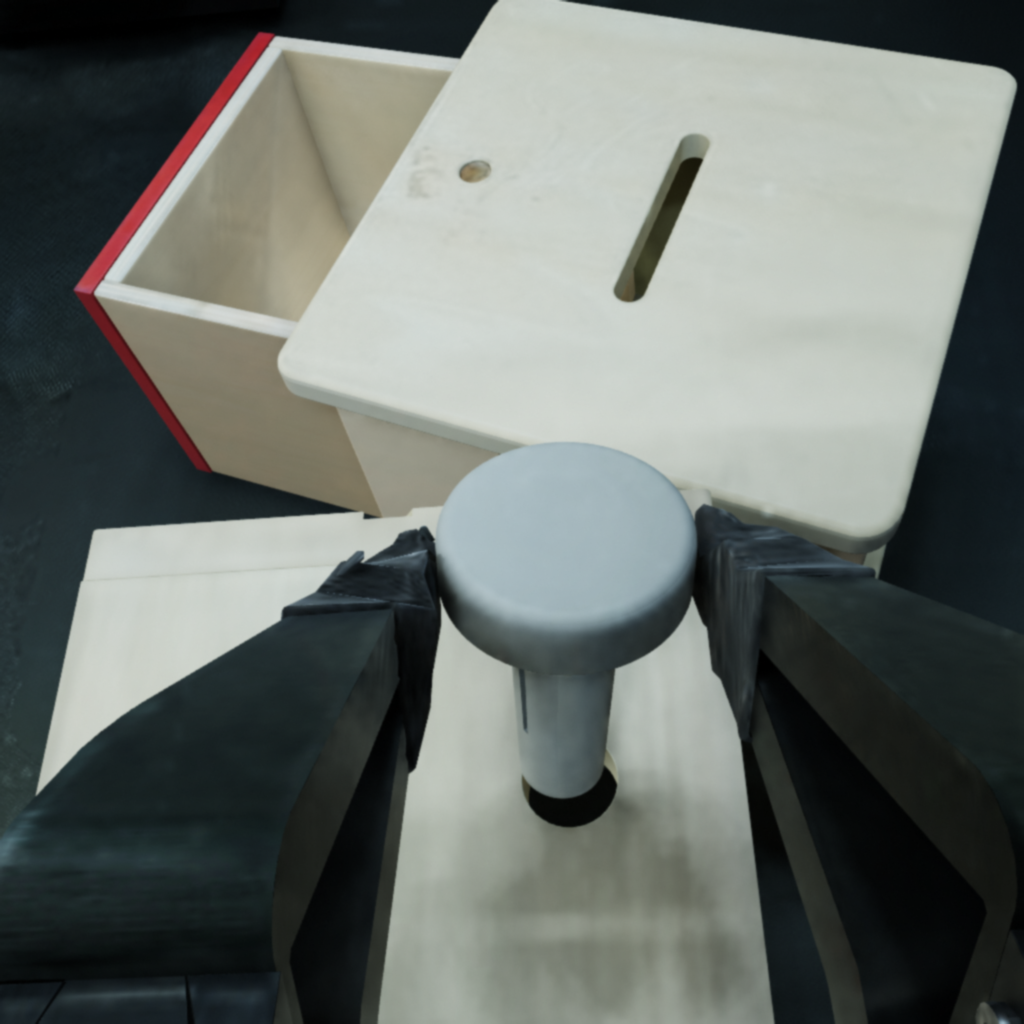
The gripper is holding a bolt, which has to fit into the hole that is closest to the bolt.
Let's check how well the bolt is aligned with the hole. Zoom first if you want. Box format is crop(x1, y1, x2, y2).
crop(400, 480, 760, 840)
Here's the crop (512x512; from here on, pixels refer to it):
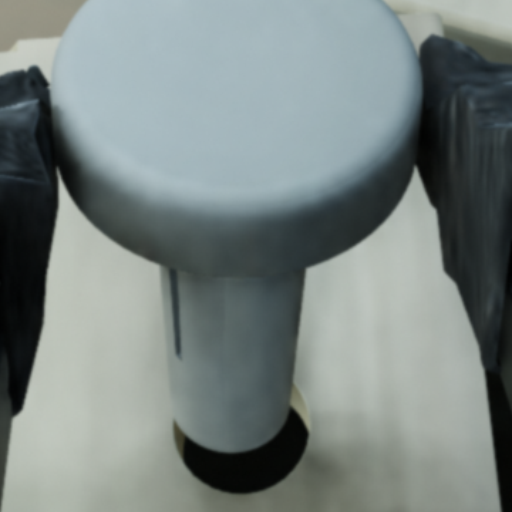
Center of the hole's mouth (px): (241, 425)
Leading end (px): (230, 401)
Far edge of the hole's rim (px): (226, 360)
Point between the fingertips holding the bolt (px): (231, 81)
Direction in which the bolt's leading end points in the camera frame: [0.02, 0.71, 0.71]
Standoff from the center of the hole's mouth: 10.3 mm
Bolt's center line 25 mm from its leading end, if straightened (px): (211, 325)
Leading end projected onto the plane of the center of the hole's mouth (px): (236, 427)
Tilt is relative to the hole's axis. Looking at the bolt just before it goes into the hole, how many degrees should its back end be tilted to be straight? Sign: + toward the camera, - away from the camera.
+13°
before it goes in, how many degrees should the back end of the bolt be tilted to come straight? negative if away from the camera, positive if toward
+13°
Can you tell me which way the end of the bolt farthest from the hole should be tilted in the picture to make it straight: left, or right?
Left
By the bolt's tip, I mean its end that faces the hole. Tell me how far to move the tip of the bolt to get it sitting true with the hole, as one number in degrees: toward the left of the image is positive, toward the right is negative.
-8°
